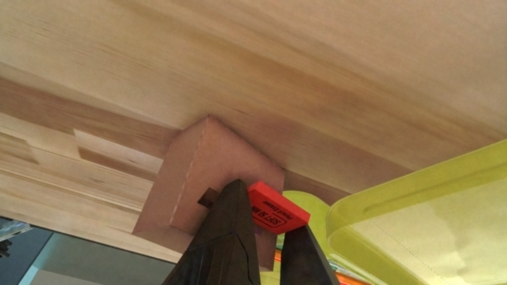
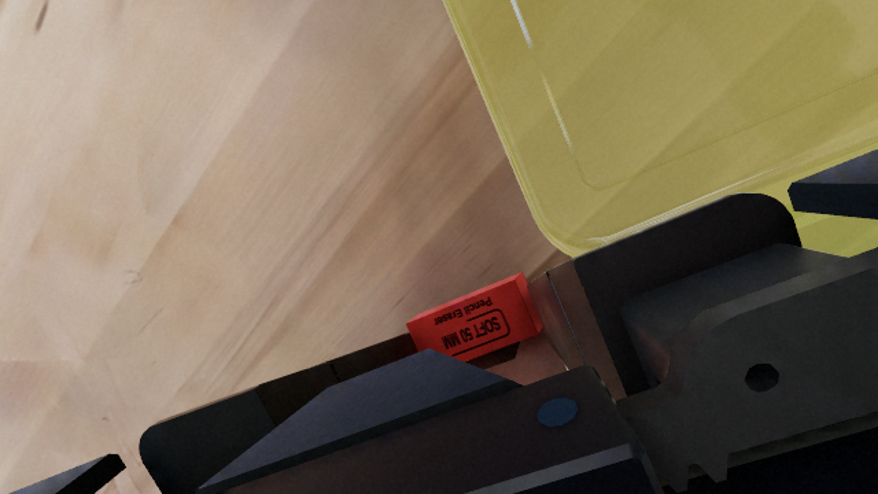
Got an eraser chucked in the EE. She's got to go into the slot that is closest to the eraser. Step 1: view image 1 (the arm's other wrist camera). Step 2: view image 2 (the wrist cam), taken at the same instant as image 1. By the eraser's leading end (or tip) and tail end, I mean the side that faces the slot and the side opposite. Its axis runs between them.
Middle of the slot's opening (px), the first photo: (236, 212)
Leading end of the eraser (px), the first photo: (255, 216)
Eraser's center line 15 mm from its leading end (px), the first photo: (277, 206)
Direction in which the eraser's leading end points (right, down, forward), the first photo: [-0.73, 0.47, 0.50]
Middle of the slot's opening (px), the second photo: (460, 368)
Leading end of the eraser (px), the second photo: (487, 349)
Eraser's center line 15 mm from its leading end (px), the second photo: (469, 310)
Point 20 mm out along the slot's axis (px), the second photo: (436, 322)
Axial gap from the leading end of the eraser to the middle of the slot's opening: 2 mm
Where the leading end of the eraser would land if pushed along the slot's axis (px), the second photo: (489, 354)
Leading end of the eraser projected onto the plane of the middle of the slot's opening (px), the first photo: (252, 217)

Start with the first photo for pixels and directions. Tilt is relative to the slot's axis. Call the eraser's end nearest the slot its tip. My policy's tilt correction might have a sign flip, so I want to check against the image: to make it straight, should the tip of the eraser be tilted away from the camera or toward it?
The tip should be tilted away from the camera.

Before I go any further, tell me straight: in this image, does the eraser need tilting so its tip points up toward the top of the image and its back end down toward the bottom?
Yes

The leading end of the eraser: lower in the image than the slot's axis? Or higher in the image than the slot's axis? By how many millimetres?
4 mm lower

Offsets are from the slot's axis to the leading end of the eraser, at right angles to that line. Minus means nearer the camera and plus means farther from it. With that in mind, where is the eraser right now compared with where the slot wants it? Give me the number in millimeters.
+11 mm

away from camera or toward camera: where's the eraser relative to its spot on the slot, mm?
away from camera, 11 mm
